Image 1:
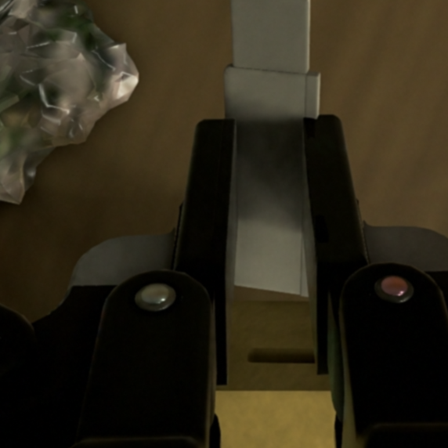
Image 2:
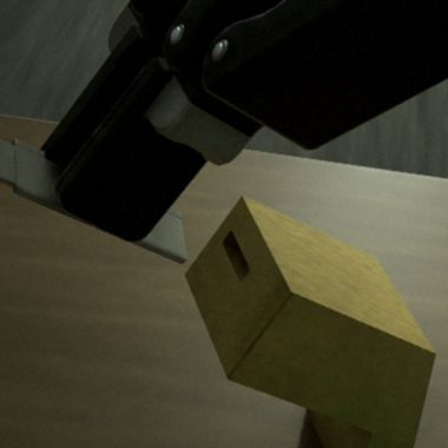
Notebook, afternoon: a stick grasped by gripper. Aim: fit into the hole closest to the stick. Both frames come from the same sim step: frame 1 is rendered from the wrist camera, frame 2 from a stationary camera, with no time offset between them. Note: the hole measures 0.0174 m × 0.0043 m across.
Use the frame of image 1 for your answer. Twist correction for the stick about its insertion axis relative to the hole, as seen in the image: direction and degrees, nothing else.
counterclockwise 13°

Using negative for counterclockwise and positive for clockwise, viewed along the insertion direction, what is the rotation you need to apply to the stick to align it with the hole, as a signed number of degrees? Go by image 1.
-13°

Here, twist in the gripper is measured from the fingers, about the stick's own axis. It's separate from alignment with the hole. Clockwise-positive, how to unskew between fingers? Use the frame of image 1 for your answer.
-15°

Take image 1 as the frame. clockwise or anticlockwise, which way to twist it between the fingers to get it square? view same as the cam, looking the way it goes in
anticlockwise

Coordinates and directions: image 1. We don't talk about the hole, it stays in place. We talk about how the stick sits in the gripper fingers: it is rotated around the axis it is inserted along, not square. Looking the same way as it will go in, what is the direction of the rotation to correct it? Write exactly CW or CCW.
CCW

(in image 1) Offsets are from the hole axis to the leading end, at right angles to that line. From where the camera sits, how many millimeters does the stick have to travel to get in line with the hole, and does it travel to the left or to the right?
4.3 mm, to the right

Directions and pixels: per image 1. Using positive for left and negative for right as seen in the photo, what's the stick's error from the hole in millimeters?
+4.3 mm

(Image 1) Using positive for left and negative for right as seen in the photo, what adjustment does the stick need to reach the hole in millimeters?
-4.3 mm
